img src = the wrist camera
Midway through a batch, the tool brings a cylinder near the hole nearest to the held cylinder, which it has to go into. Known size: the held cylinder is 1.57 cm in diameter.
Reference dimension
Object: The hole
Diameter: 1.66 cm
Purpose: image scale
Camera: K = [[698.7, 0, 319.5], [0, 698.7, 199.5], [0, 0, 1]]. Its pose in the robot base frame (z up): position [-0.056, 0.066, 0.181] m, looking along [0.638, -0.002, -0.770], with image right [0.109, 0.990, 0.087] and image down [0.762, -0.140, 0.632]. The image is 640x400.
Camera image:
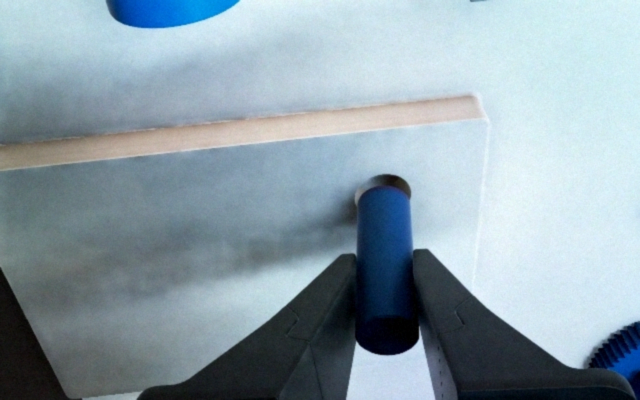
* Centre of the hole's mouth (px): (382, 196)
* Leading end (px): (383, 204)
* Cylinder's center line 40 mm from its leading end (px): (386, 308)
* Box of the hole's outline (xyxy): [355, 174, 410, 218]
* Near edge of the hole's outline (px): (377, 175)
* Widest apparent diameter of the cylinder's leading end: 53 px
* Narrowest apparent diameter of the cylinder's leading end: 40 px
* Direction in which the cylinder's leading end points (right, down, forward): [0.05, -0.65, 0.75]
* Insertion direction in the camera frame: [-0.09, -0.63, 0.77]
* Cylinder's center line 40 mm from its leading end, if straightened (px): (408, 305)
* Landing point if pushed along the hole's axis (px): (382, 198)
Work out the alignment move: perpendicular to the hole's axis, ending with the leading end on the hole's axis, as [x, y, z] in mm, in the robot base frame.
[-0.4, 0.3, 0.0]
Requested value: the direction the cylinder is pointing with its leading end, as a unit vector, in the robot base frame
[-0.01, 0.14, -0.99]
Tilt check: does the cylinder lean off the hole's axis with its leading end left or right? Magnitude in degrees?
Right, 8.1 deg
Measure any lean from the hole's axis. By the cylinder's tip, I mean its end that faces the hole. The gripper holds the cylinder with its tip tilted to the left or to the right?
The tip is tilted to the right.
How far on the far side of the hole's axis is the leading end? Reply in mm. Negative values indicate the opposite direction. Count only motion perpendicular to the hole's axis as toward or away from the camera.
0.4
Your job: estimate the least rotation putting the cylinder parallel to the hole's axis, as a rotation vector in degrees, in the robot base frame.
[-8, -1, 0]
